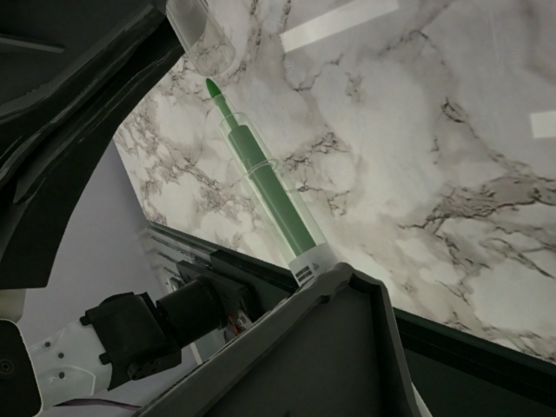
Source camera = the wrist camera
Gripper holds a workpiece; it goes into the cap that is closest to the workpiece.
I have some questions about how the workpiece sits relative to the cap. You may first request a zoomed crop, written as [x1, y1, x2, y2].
[140, 30, 290, 180]
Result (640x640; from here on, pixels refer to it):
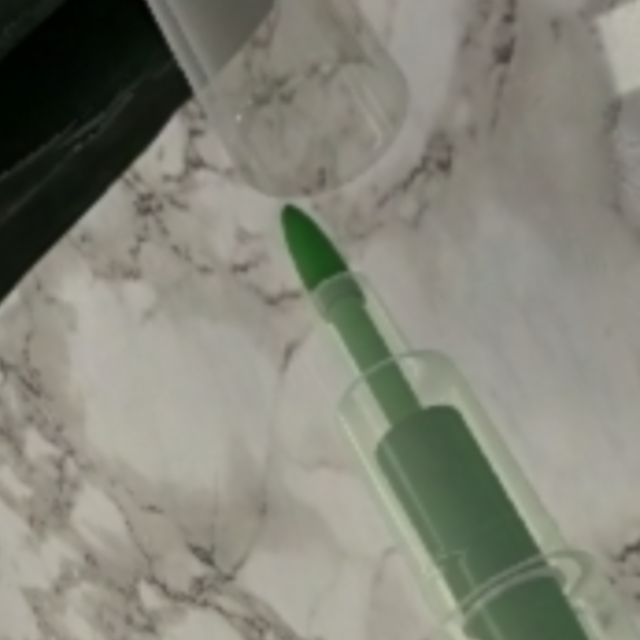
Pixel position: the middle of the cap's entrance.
(322, 126)
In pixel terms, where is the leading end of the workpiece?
(285, 205)
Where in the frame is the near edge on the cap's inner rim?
(295, 78)
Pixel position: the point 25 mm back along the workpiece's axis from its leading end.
(496, 572)
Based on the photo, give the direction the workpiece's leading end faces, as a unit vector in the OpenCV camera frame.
[-0.48, -0.84, 0.26]
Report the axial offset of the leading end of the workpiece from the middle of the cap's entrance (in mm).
1 mm
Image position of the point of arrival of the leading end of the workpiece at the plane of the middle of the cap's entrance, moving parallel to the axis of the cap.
(280, 197)
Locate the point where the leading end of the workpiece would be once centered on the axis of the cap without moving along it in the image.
(327, 134)
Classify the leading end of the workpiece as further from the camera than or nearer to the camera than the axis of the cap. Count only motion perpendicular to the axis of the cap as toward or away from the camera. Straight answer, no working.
further
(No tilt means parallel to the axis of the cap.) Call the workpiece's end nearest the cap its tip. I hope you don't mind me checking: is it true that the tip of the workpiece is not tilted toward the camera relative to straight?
No
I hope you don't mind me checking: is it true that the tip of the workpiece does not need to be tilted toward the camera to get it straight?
Yes
